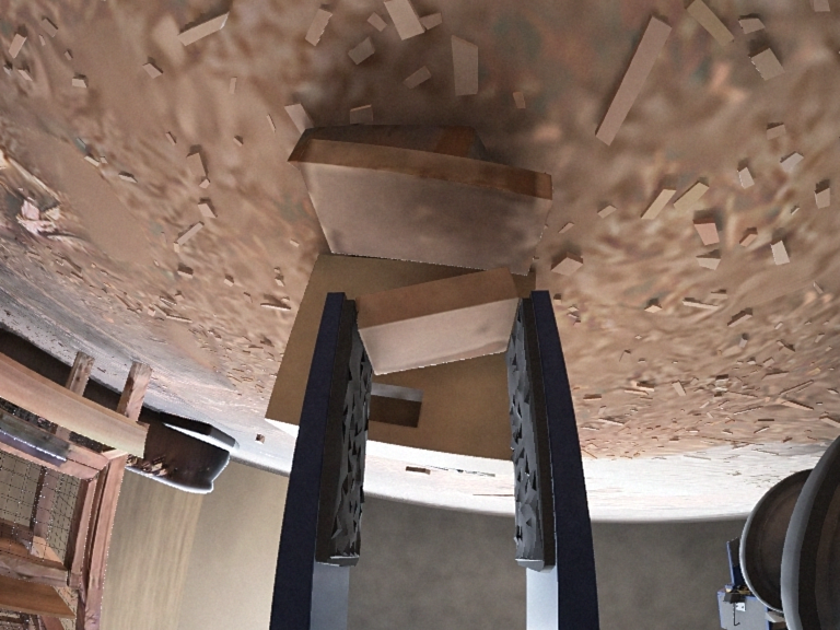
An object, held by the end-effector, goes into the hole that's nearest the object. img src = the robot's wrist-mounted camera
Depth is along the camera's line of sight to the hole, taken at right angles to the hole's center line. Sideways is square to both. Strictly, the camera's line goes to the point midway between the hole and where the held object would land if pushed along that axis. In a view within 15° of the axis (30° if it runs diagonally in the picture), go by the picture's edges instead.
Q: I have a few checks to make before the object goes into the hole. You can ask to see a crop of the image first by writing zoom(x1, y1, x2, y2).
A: zoom(160, 120, 630, 590)
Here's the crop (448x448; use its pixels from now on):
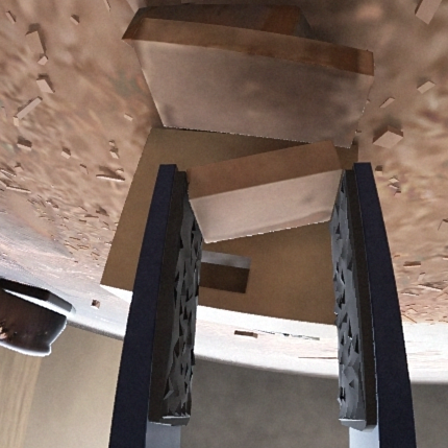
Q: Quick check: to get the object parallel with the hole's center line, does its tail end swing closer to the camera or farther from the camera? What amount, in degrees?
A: 3° closer
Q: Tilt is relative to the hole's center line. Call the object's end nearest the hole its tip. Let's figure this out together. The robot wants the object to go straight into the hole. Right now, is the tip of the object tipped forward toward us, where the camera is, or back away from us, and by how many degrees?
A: Forward toward us, 3 degrees.
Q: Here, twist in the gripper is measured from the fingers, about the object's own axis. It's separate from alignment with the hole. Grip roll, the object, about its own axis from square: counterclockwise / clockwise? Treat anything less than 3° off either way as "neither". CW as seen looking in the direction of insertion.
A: Counterclockwise
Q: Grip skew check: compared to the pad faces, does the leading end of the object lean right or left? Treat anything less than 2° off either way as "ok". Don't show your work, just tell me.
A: Right
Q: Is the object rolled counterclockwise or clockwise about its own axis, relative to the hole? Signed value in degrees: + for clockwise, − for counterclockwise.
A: -20
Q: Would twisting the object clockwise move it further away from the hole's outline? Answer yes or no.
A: No
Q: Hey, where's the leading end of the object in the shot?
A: [266, 219]
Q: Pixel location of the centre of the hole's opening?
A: [192, 266]
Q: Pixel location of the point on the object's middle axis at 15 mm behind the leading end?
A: [260, 190]
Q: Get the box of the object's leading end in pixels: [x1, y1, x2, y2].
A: [203, 194, 330, 245]
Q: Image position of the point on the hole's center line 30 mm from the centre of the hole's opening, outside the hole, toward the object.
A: [164, 232]
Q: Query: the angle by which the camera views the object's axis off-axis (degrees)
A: 27
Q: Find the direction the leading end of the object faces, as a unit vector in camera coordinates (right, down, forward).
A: [0.12, 0.52, 0.85]
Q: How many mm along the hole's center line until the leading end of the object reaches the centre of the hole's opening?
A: 26 mm
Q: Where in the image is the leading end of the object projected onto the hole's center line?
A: [168, 238]
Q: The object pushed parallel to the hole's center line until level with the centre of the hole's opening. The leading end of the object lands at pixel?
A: [271, 251]
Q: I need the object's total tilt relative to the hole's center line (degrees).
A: 3
